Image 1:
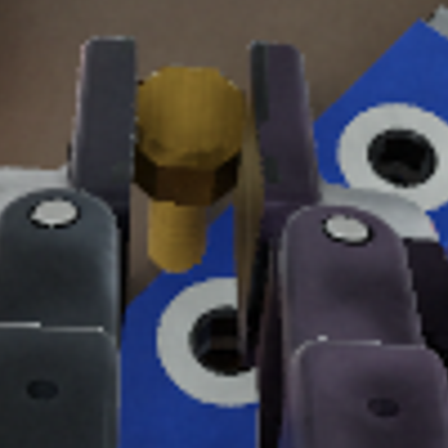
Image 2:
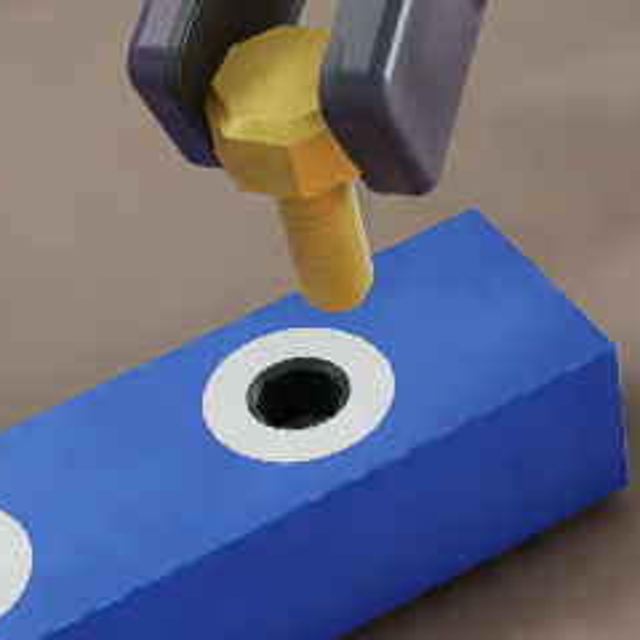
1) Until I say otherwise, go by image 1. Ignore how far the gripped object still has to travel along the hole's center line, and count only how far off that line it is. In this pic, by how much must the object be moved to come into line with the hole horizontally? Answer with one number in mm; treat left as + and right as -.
-9 mm

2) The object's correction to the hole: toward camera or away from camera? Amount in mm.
Toward camera, 2 mm.

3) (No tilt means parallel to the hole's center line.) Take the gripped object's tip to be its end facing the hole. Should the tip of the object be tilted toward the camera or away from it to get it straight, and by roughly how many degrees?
Away from the camera, 5°

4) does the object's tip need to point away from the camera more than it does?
yes
